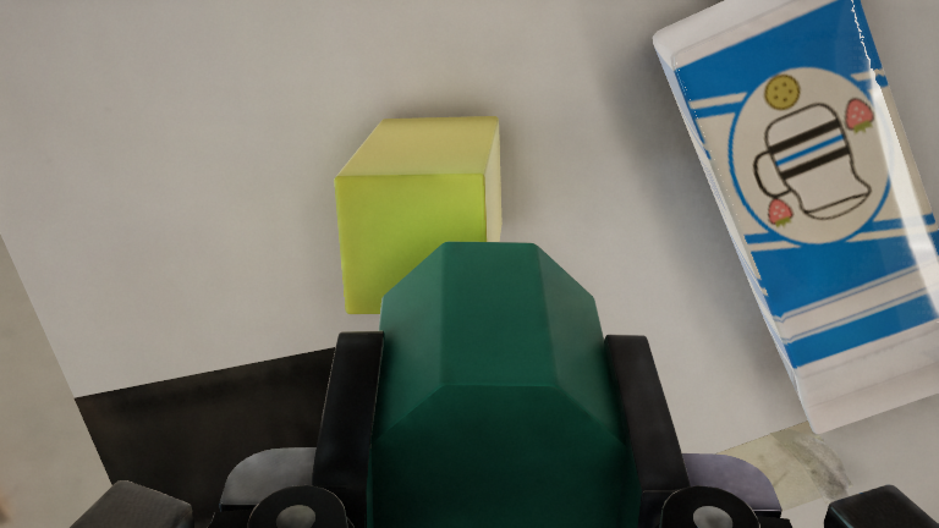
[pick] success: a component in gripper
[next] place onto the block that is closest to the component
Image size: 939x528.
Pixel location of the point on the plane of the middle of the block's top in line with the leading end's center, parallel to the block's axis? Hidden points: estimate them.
x=495, y=287
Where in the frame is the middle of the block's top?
x=412, y=247
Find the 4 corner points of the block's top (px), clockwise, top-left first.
x=331, y=176, x=485, y=173, x=490, y=315, x=343, y=316
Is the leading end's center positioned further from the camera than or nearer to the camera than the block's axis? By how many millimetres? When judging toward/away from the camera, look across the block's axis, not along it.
further, 3.9 mm
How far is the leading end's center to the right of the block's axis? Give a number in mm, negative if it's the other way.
18.0
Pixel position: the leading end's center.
x=488, y=332
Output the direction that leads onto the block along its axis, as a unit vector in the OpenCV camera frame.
[0.07, -0.33, 0.94]
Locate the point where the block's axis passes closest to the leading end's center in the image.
x=395, y=287
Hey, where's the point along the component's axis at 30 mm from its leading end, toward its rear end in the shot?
x=495, y=446
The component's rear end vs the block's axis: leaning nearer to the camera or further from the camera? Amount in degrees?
further, 10°
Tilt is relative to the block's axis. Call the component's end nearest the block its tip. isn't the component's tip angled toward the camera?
yes
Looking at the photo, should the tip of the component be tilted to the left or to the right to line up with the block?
To the right.
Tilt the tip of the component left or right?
Right
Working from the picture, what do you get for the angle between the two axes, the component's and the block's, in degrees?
13°
